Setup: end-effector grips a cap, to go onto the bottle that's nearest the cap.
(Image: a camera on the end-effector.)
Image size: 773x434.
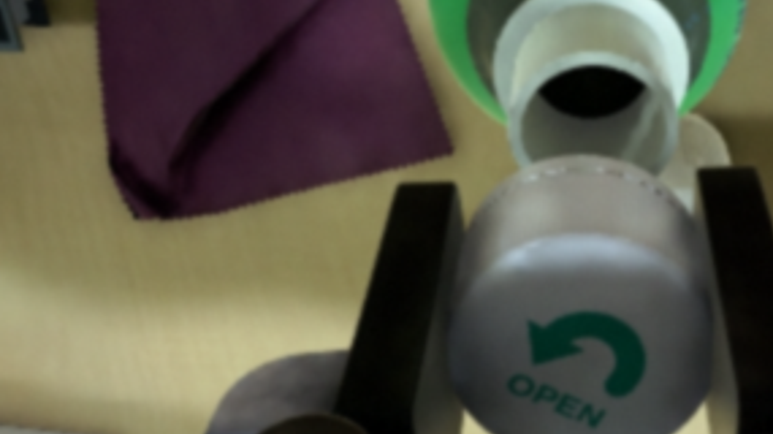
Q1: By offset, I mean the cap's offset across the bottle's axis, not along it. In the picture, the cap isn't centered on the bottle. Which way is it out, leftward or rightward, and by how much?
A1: Leftward, 2.0 mm

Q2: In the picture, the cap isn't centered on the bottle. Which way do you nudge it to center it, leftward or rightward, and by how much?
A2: Rightward, 2.0 mm

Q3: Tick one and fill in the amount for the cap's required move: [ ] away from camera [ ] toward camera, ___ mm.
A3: Toward camera, 6.5 mm

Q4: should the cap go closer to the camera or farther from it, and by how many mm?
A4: closer to the camera, 6.5 mm

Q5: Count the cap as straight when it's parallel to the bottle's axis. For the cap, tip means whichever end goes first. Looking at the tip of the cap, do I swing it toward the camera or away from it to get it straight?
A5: Toward

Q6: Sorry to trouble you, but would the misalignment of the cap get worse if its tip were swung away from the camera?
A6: Yes

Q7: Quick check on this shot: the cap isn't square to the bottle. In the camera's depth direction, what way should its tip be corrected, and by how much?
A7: Toward the camera, 8.3°
